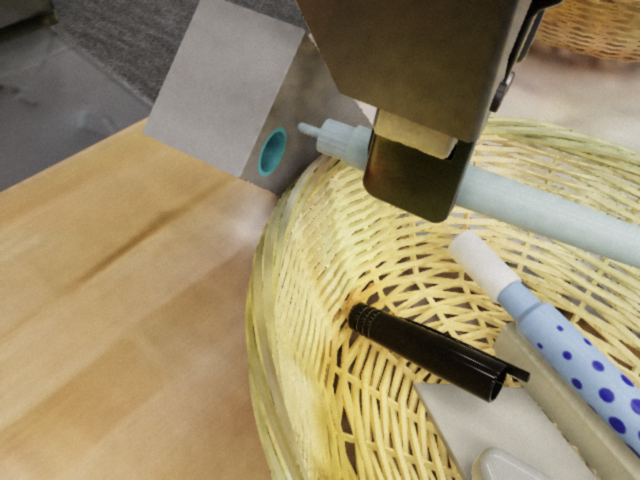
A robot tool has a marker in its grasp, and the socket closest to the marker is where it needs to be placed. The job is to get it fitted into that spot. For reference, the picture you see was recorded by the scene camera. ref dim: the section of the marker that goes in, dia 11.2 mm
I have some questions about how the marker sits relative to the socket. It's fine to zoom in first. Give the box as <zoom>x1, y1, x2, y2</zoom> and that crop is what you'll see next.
<zoom>220, 40, 400, 220</zoom>
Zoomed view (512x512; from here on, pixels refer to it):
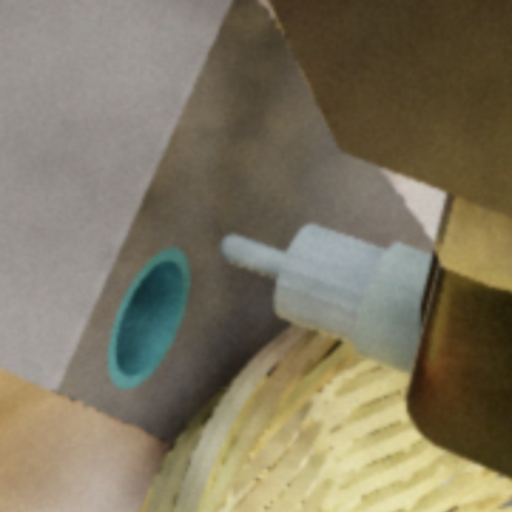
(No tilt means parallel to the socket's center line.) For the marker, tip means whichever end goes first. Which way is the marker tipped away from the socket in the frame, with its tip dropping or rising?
dropping
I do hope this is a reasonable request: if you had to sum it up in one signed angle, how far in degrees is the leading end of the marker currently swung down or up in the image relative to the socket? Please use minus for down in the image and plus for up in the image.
-3°
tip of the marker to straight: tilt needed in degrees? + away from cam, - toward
+2°
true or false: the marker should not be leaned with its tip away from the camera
false
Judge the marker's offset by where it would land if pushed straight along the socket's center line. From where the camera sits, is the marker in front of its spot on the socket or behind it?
in front
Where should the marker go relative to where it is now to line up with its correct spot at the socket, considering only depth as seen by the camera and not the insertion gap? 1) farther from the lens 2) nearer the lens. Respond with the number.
1
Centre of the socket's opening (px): x=150, y=319
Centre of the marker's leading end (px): x=221, y=244
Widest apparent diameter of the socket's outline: 124 px
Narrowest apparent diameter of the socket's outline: 51 px
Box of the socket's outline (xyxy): [115, 260, 182, 376]
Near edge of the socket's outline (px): x=125, y=310
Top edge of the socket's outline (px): x=173, y=261
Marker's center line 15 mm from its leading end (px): x=362, y=294
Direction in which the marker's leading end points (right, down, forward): [-0.90, -0.37, 0.25]
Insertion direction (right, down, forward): [-0.86, -0.41, 0.29]
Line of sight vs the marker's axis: 69 deg
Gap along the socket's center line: 4.4 mm
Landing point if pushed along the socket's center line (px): x=182, y=227
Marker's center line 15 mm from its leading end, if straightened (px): x=357, y=300
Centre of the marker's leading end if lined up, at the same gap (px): x=188, y=336
